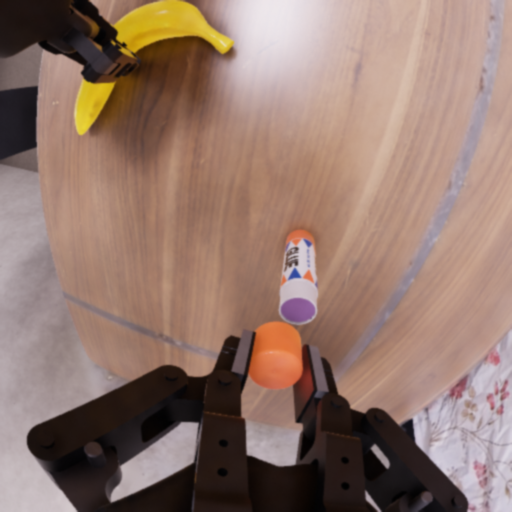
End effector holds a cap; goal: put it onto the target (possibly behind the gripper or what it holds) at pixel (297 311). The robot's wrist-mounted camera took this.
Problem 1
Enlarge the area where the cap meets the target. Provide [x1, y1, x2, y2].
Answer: [190, 250, 360, 420]
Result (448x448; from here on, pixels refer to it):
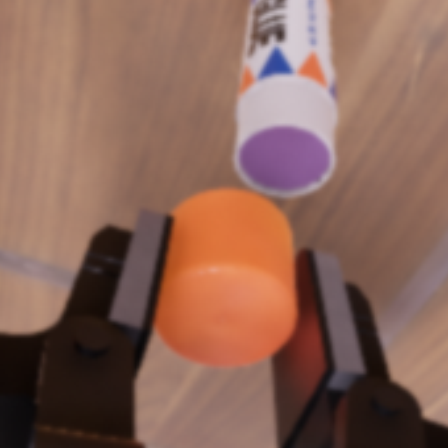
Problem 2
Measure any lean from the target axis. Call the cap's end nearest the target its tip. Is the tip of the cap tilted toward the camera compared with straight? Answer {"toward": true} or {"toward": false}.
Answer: {"toward": false}
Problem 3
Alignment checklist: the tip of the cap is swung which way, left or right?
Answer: left
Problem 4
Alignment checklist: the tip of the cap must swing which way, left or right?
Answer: right
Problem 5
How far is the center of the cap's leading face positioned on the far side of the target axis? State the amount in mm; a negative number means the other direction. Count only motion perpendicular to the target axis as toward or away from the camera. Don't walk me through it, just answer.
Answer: -3.0
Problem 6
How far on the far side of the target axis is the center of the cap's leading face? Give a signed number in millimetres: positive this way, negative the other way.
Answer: -3.0
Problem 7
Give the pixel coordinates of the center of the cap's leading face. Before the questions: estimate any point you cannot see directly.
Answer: [227, 242]
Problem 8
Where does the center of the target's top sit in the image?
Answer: [284, 162]
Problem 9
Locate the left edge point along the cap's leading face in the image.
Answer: [162, 238]
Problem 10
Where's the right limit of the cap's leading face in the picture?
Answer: [291, 245]
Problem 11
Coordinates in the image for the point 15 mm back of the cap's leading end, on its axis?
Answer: [225, 287]
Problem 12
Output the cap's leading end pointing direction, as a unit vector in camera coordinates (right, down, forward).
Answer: [0.09, -0.29, 0.95]
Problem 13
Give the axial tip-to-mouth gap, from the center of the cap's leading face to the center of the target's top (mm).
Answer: 29.5
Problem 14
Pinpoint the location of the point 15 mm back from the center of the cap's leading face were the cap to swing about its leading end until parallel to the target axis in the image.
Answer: [219, 300]
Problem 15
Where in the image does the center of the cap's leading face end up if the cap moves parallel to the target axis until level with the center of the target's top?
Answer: [239, 149]
